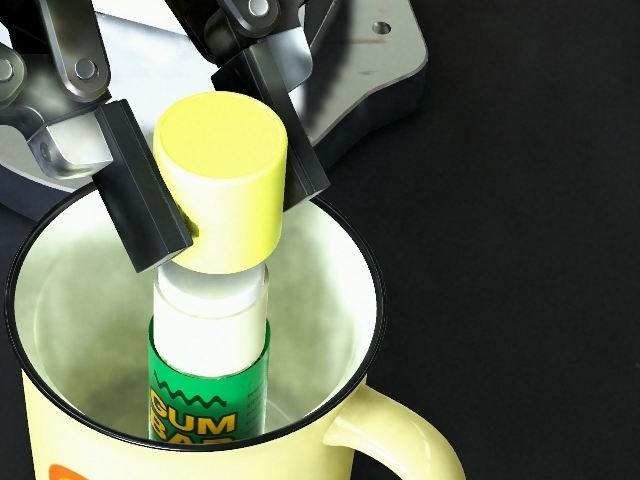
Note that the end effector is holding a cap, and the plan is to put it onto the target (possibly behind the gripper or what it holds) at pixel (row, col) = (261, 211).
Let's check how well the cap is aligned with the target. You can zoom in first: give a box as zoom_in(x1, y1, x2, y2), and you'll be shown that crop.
zoom_in(80, 130, 320, 370)
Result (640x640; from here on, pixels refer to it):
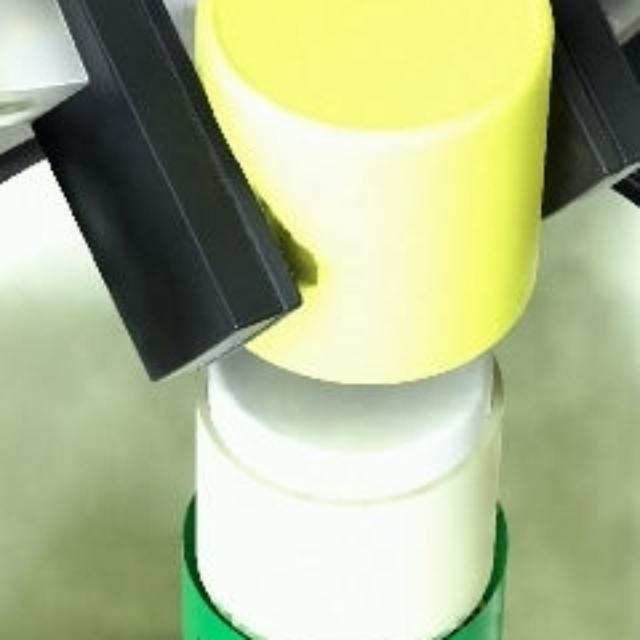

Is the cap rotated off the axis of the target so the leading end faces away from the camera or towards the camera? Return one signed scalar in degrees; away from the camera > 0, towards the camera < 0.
0

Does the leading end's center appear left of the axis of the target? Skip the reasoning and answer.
no

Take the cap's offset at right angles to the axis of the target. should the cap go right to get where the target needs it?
no

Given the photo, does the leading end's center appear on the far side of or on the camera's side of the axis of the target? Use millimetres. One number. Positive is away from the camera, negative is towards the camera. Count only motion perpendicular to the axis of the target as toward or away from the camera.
6.5

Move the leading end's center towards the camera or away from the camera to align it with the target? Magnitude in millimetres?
towards, 6.5 mm

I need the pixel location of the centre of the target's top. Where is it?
[351, 351]

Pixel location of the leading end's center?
[364, 256]

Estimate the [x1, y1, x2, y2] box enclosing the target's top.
[208, 247, 492, 459]

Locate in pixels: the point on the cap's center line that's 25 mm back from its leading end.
[373, 52]

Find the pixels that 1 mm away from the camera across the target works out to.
8.5

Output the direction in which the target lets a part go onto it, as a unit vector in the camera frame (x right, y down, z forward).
[-0.05, 0.68, 0.73]

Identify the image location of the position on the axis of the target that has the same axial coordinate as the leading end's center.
[352, 311]

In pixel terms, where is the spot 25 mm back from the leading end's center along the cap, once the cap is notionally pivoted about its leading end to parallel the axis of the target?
[369, 53]

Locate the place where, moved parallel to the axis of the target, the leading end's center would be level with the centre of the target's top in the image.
[363, 297]

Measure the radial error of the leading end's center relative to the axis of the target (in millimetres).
6.6 mm
